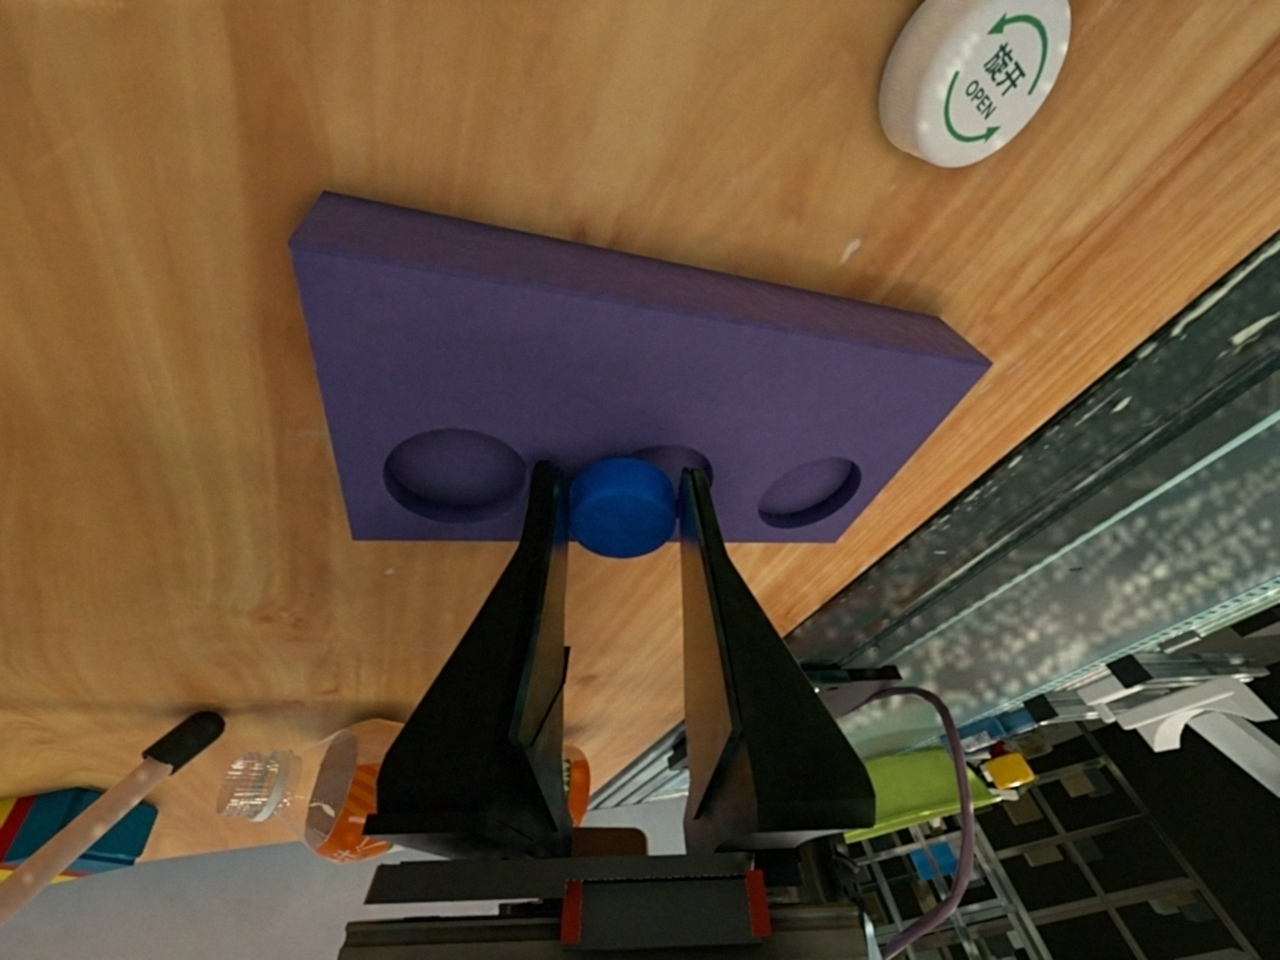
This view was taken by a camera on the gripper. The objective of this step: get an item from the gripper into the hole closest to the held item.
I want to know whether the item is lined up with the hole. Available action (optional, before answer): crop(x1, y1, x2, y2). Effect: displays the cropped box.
crop(460, 320, 750, 610)
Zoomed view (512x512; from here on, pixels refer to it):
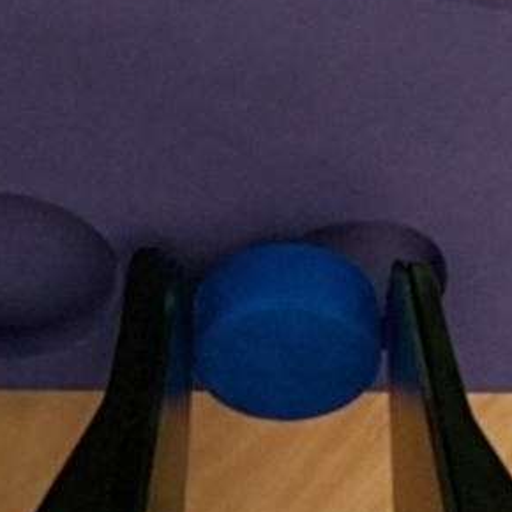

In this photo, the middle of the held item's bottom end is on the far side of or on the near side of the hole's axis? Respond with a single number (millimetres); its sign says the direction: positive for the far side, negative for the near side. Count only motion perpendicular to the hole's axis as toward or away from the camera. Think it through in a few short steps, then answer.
Leading end at [286, 312], hole at [345, 298]
Gap along the axis ≈ 3.4 mm
Pushed straight in, it lands at [283, 297]
Its miss has a component of 16.6 px to the near side
Scale that way ≈ 3.84 px/mm
Offset = 16.6 / 3.84 = 4.3 mm
So: -4.3

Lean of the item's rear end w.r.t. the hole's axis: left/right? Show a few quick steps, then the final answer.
Leading end at [286, 312]
10 mm back along its center line: [286, 357]
If it were straight, that would be at [297, 359]
The difference has a component of 9.6 px left
At about 6.37 px/mm, that's 9.6 / 6.37 = 1.5 mm
Its rear end leans asin(1.5 / 10) = 9° that way, so its leading end points right
So: Left

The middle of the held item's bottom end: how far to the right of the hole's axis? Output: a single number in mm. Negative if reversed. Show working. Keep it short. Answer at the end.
Leading end at [286, 312], hole at [345, 298]
Gap along the axis ≈ 3.4 mm
Pushed straight in, it lands at [283, 297]
Its miss has a component of 59.9 px left
Scale that way ≈ 5.9 px/mm
Offset = 59.9 / 5.9 = 10.2 mm
So: -10.2

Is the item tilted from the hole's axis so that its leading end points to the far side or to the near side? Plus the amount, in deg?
Far side, 5°

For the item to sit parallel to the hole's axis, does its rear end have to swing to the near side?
No

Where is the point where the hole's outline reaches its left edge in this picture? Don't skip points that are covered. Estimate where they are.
[242, 324]

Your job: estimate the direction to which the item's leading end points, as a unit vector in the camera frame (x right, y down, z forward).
[-0.03, -0.69, 0.73]

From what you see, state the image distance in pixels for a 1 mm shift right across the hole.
5.8
